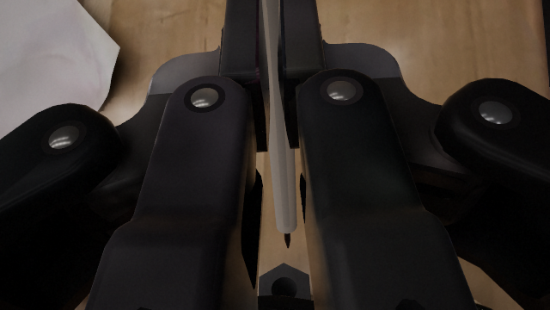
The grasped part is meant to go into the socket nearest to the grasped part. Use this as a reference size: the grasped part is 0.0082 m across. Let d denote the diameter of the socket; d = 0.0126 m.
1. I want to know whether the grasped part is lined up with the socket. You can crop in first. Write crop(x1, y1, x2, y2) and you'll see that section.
crop(220, 180, 350, 310)
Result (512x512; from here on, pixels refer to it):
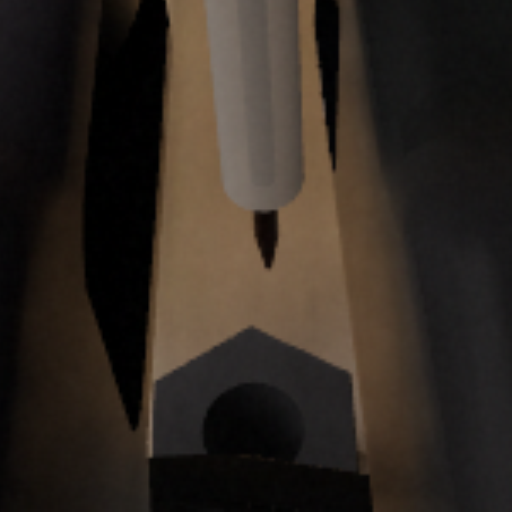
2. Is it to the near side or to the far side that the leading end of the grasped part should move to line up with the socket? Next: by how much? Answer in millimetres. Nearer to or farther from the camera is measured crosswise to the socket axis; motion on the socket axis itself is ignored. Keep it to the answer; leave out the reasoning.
Near side, 2 mm
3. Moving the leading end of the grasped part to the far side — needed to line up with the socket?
No
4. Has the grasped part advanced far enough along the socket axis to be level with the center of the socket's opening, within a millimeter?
No
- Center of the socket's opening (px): (253, 430)
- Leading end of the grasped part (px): (268, 266)
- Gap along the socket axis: 33 mm
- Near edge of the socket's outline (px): (258, 480)
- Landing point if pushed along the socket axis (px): (283, 413)
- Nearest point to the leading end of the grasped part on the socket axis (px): (234, 284)
